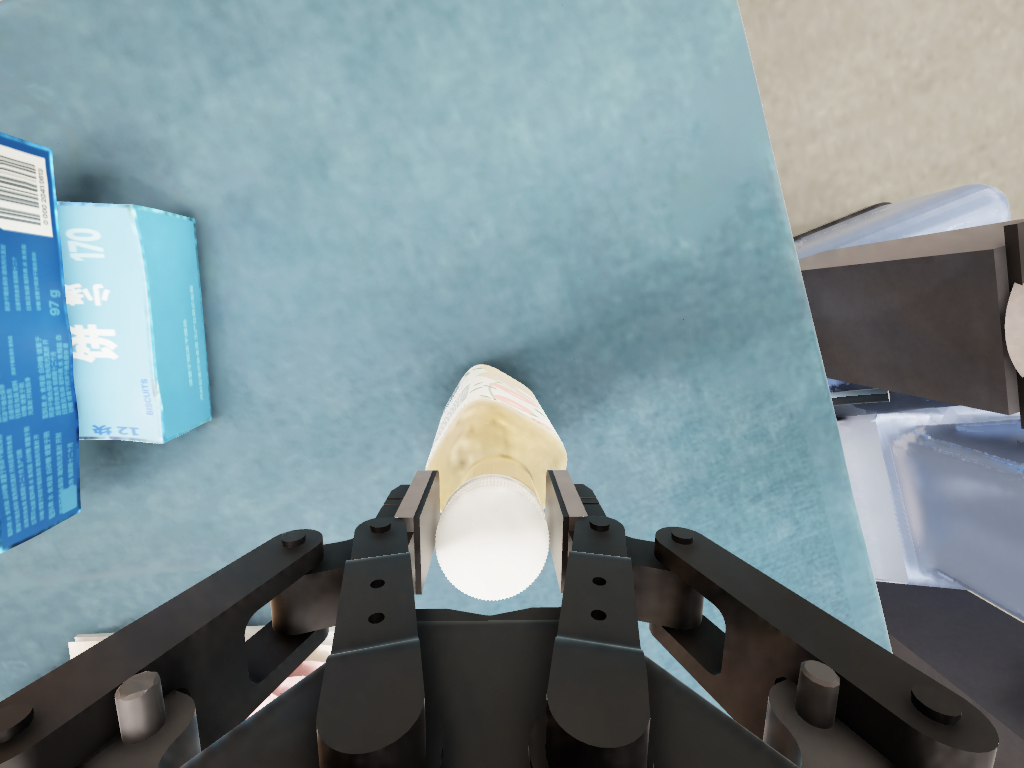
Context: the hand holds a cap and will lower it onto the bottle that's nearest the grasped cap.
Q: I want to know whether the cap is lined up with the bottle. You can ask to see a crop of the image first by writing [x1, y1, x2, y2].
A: [390, 390, 600, 600]
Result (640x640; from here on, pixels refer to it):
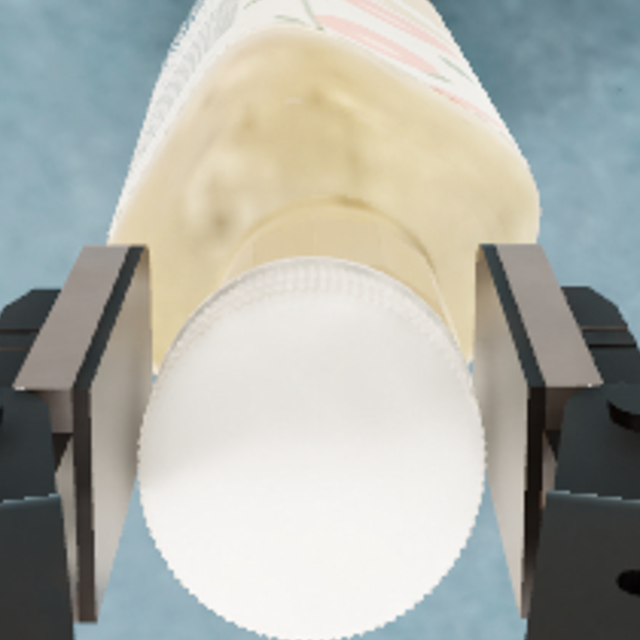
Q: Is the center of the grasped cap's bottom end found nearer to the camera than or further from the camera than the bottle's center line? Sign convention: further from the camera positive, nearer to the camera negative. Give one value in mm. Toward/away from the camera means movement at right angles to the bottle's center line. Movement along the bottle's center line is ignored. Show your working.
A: Leading end at (313, 420), bottle at (335, 383)
Gap along the axis ≈ 9.4 mm
Pushed straight on, it lands at (310, 383)
Its miss has a component of 1.8 px nearer to the camera
Scale that way ≈ 7.56 px/mm
Offset = 1.8 / 7.56 = 0.2 mm
Answer: -0.2
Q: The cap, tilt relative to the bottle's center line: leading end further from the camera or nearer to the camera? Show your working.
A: Leading end at (313, 420)
10 mm back along its center line: (312, 441)
If it were straight, that would be at (316, 465)
The difference has a component of 22.2 px nearer to the camera
At about 8.46 px/mm, that's 22.2 / 8.46 = 2.6 mm
Its back end leans asin(2.6 / 10) = 15° that way, so its leading end points further from the camera
Answer: Further
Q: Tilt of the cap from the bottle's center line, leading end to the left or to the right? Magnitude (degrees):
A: Right, 1 deg
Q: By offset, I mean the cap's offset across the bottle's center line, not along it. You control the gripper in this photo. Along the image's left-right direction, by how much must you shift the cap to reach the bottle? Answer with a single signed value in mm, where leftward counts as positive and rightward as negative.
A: -3.0 mm
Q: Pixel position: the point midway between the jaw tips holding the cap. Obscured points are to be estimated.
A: (312, 348)
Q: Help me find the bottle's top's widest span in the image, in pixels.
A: 261 px
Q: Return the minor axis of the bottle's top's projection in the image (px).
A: 240 px
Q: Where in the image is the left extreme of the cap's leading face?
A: (149, 437)
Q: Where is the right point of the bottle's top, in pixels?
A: (465, 369)
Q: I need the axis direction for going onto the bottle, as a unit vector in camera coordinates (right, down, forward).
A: [-0.07, -0.17, 0.98]
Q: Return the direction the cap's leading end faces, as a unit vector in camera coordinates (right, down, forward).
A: [-0.04, 0.09, 1.00]
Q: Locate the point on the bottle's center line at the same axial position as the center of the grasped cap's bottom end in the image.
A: (339, 420)
